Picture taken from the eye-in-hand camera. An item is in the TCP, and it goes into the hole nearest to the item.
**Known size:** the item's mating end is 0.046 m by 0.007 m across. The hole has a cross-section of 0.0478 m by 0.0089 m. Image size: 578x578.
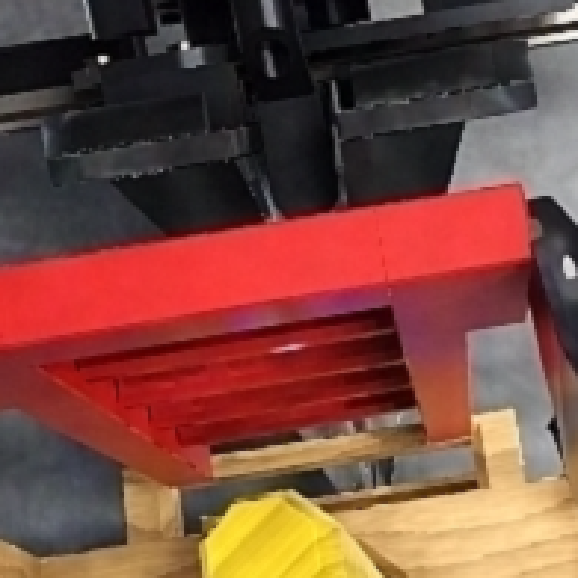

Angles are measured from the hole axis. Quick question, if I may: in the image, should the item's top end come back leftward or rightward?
It should come back 3.7° leftward.
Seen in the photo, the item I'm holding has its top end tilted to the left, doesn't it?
No
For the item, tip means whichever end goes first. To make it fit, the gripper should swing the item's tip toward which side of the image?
Right
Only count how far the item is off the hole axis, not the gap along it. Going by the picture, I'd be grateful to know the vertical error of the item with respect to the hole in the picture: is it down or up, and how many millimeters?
Up, 5.1 mm
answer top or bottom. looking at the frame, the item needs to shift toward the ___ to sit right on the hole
bottom
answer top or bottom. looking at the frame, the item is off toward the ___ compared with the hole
top
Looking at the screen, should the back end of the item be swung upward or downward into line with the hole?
upward
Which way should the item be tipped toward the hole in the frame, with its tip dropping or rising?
dropping
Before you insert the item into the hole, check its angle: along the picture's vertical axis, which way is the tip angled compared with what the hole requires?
Up
